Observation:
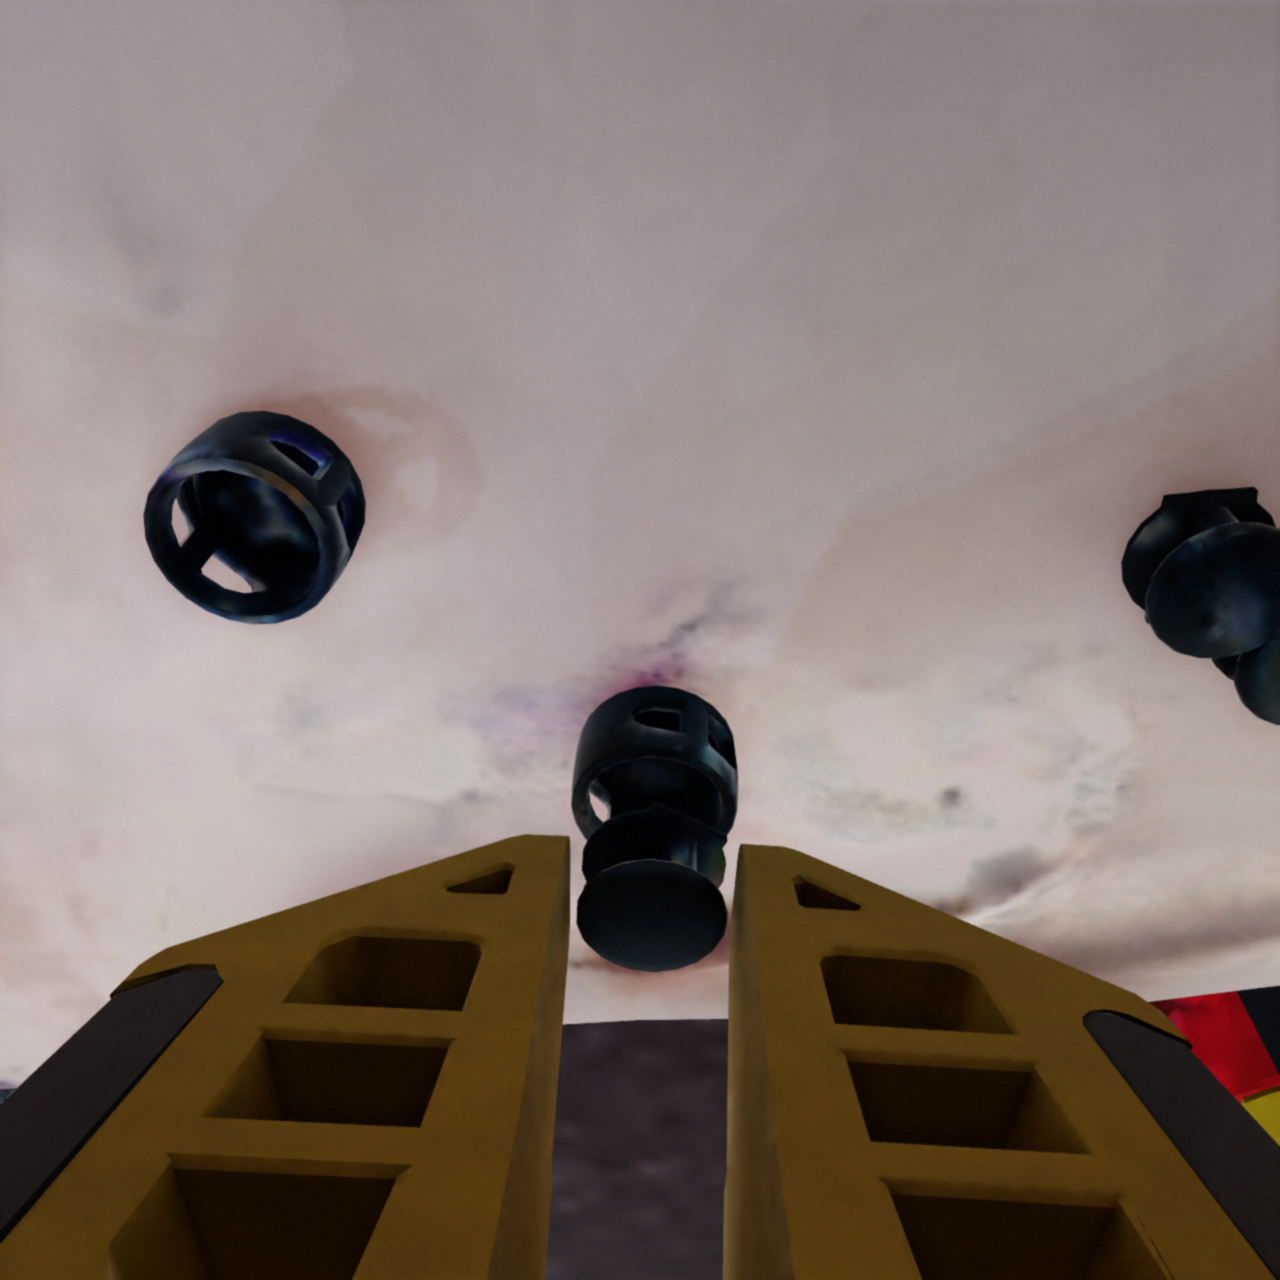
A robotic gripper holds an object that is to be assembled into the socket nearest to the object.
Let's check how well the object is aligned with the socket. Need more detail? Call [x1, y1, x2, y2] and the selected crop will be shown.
[500, 680, 760, 940]
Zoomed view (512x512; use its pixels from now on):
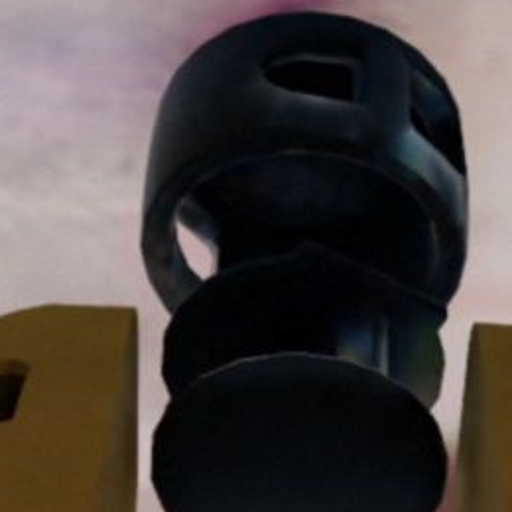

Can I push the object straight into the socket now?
Yes. It's lined up and straight, so slide it straight in.
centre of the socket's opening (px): [302, 260]
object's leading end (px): [302, 354]
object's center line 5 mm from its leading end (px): [299, 436]
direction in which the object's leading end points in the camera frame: [0.04, -0.57, 0.82]

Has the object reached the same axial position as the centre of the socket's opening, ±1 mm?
no
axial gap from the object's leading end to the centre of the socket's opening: 6.4 mm
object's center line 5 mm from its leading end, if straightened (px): [298, 435]
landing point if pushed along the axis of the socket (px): [307, 260]
